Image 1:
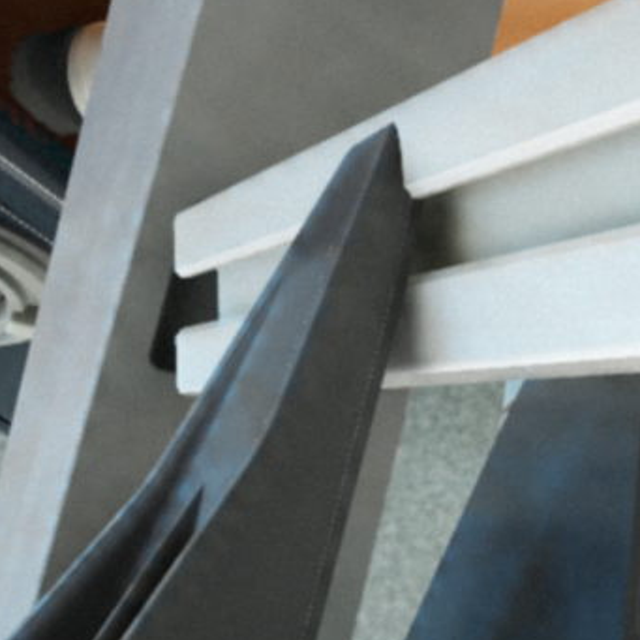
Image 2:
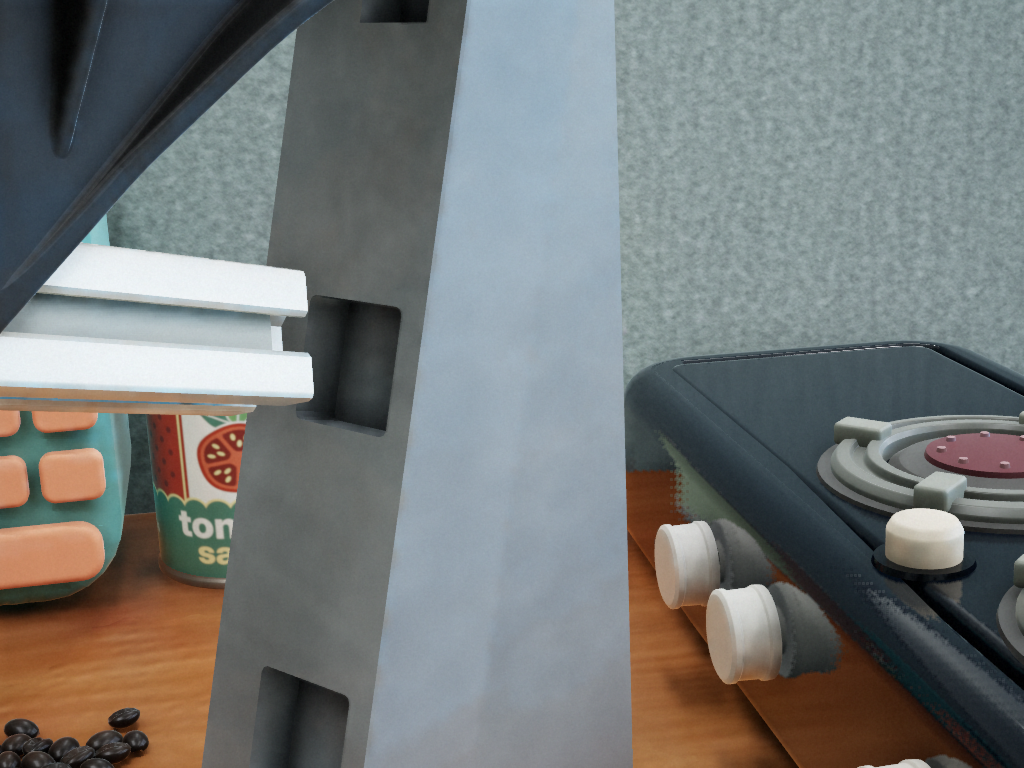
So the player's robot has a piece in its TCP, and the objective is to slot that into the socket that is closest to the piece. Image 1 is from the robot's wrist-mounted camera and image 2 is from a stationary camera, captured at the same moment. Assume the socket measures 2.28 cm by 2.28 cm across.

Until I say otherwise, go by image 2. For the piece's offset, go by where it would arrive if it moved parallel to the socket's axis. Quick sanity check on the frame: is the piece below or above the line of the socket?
Above
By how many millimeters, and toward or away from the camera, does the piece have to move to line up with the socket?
4.9 mm away from the camera.
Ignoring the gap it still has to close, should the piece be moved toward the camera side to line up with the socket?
No
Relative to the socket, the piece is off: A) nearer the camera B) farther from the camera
A
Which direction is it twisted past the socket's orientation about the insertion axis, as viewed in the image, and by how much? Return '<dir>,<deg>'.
counterclockwise,16.0
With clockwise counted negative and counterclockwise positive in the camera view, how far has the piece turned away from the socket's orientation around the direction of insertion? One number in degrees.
+16.0°
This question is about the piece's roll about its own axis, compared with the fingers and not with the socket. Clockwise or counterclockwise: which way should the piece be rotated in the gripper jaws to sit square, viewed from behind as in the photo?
Clockwise
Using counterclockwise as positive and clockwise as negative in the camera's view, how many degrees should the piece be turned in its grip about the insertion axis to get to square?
-15.9°
